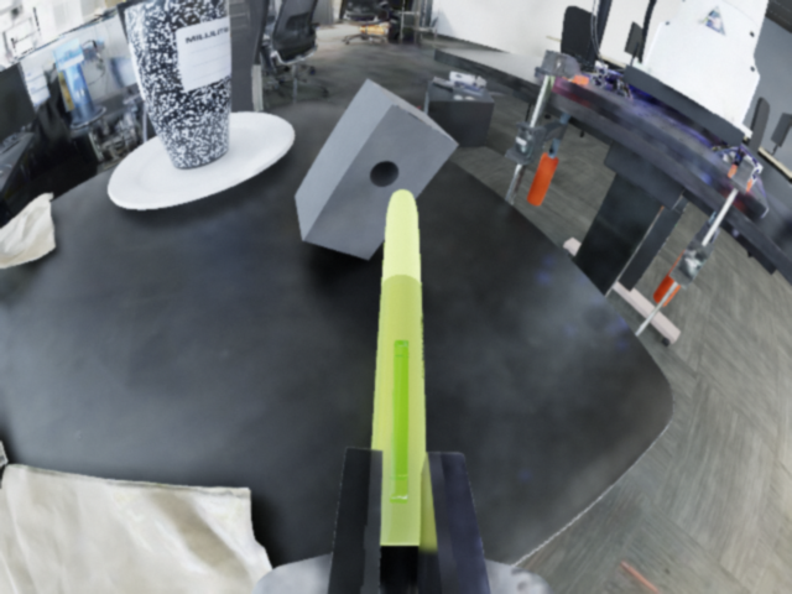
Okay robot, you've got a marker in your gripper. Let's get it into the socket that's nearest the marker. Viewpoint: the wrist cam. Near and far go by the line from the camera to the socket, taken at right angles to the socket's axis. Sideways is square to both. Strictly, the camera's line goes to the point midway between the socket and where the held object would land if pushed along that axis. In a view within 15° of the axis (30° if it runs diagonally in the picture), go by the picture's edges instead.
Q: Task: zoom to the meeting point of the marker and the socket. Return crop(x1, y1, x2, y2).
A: crop(350, 110, 500, 260)
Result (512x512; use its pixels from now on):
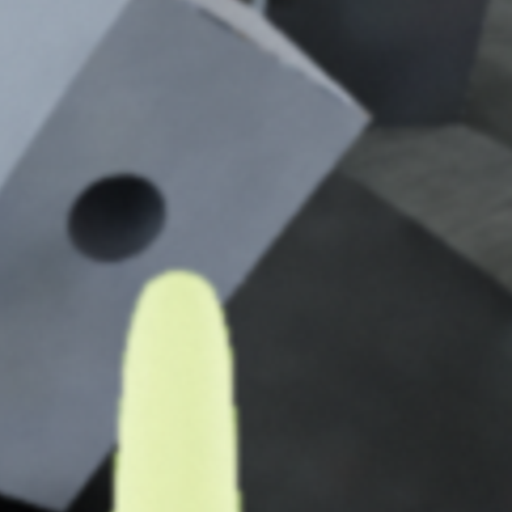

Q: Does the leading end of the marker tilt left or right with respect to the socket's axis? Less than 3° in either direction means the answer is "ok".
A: Right

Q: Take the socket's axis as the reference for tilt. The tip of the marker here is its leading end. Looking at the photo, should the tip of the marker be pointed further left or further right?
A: It should be pointed further left.

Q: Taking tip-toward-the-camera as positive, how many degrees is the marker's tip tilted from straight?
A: -9.2 degrees

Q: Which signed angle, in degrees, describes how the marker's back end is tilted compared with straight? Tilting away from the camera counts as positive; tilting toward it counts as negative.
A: -9.2°
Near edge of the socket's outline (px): (94, 182)
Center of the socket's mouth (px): (117, 219)
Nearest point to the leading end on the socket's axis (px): (180, 327)
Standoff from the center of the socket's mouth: 2.82 cm
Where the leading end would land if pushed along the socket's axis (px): (115, 193)
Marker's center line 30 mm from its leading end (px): (176, 457)
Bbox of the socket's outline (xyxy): [67, 174, 166, 262]
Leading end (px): (178, 299)

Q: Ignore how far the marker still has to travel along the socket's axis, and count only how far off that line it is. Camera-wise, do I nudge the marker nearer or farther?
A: farther

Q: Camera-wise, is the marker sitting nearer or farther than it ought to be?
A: nearer
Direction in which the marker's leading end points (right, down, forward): [0.02, -0.76, 0.65]
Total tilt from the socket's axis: 18.9°
